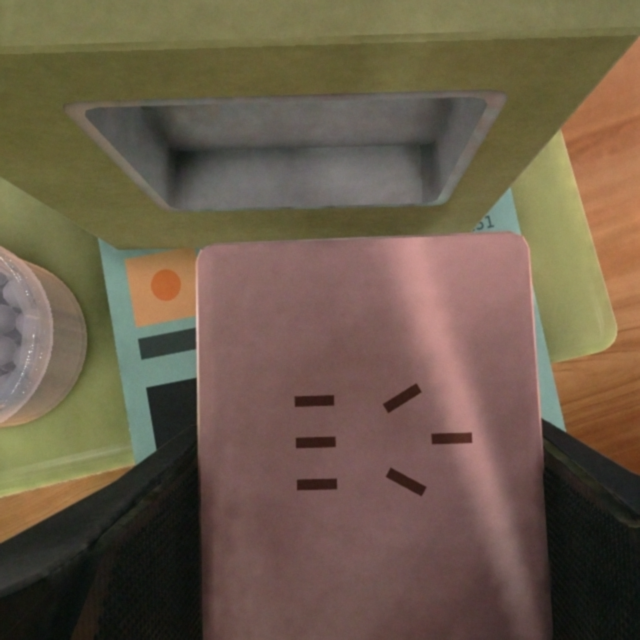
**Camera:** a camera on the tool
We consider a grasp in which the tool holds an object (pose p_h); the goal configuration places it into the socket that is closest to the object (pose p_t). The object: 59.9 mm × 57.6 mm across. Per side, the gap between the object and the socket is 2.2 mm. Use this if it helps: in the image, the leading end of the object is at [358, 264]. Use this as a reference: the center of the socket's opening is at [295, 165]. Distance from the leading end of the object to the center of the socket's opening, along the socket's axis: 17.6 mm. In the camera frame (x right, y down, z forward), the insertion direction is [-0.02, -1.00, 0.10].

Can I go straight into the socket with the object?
No. Shift the object 13 mm left and 14 mm closer to the camera. Then push it straight in.

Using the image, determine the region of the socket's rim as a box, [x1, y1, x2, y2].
[76, 96, 492, 209]

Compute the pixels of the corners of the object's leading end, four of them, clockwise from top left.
[195, 240], [528, 226], [472, 280], [243, 289]

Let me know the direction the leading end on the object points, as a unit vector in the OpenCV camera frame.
[-0.03, -0.99, 0.11]

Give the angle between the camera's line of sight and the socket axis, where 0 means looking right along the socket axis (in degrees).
71.9°

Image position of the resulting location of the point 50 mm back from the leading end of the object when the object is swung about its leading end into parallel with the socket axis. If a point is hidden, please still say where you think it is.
[364, 499]

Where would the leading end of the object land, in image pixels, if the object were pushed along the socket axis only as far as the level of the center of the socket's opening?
[356, 184]
